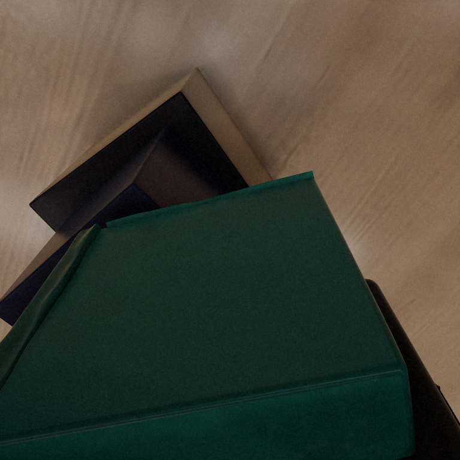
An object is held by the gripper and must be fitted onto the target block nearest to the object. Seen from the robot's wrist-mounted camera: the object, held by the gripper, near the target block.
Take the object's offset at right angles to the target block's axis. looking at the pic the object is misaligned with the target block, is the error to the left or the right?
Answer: to the right

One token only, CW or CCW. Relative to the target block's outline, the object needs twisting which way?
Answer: CCW

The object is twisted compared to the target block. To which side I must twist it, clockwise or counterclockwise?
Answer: Counterclockwise

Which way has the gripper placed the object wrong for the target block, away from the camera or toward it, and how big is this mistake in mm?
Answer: Toward the camera, 15.9 mm.

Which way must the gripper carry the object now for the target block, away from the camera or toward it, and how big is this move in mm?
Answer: Away from the camera, 15.9 mm.

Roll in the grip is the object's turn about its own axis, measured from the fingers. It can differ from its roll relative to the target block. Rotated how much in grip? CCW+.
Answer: -5°

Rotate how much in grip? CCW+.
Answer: +5°
